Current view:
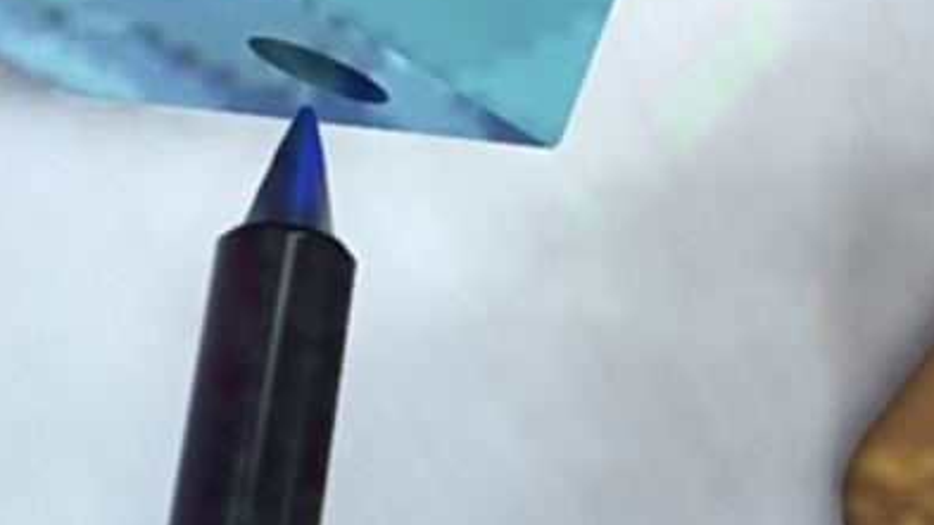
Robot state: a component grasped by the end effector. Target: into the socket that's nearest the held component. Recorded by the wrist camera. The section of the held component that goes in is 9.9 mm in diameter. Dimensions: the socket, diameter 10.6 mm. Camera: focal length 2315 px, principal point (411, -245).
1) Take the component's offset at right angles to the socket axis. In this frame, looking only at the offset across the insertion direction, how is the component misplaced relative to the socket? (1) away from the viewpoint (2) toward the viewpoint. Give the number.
1
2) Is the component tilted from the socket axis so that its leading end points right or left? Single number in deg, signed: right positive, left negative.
-13
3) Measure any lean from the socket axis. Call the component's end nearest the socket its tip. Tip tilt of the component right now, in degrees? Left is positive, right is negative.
+13°
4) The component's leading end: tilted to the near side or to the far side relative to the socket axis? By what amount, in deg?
10° to the far side
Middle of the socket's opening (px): (318, 70)
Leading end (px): (307, 108)
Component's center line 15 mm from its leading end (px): (275, 315)
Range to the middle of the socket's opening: 16.2 cm
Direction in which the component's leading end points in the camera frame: [0.12, -0.86, 0.49]
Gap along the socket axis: 1.8 mm
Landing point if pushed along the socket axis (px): (317, 85)
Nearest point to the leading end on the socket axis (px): (308, 94)
